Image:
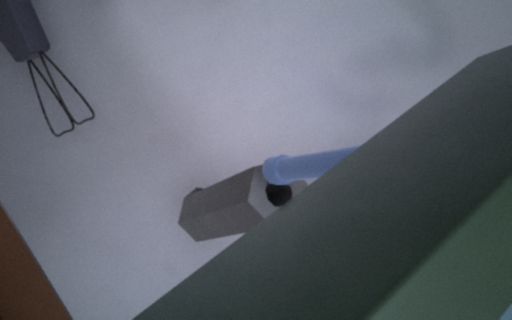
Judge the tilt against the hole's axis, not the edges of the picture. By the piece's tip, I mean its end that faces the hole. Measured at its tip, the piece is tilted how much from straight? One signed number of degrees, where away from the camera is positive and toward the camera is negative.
+6°

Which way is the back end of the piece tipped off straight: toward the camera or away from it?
The back end is tipped toward the camera.

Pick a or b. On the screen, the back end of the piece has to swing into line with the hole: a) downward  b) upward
b

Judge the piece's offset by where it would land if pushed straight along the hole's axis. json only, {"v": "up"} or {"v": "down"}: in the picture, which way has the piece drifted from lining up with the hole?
{"v": "up"}

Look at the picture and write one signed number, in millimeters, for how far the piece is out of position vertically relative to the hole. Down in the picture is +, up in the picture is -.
-6 mm

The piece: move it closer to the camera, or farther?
Farther

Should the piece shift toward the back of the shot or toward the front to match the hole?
Toward the back

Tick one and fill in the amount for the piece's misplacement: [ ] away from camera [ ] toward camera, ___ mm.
Toward camera, 2 mm
